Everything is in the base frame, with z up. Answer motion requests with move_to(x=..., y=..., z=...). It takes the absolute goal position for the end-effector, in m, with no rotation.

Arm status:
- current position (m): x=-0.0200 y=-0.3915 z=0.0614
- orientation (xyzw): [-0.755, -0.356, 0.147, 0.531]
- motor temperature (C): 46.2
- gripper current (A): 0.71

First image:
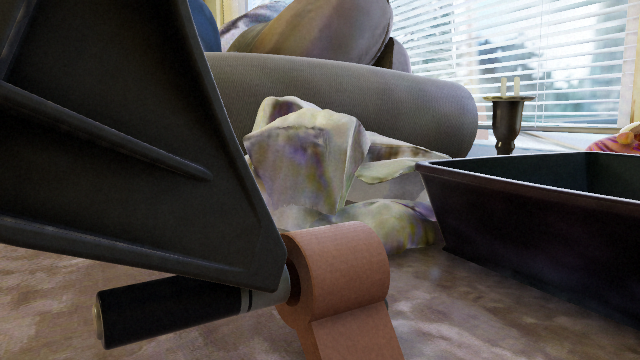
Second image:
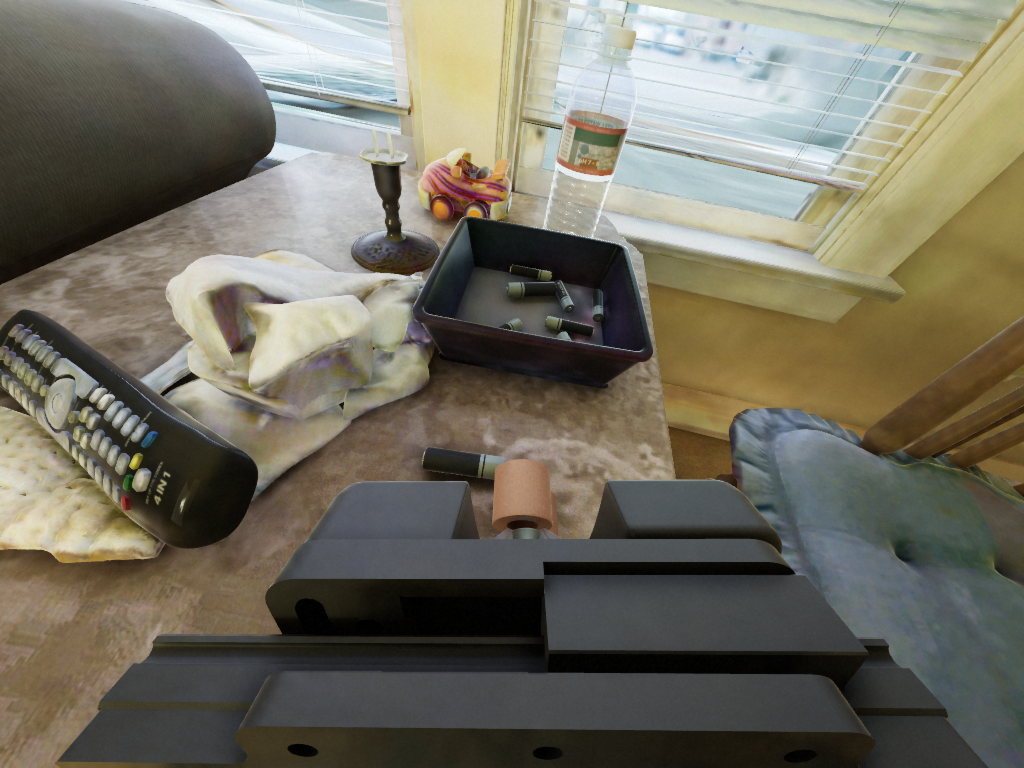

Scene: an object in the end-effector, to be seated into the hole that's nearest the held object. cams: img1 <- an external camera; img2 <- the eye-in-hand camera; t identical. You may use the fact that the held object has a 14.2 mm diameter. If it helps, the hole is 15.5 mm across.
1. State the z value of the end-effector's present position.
0.0614

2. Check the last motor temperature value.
46.2 C
